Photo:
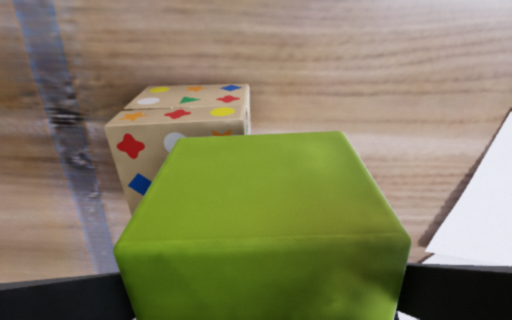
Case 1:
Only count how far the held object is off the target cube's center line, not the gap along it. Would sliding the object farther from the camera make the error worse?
No

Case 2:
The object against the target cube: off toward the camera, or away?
toward the camera

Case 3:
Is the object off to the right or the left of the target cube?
It's off to the right.

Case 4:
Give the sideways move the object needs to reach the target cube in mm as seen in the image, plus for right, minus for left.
-32.3 mm

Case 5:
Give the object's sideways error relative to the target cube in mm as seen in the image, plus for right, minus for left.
+32.3 mm
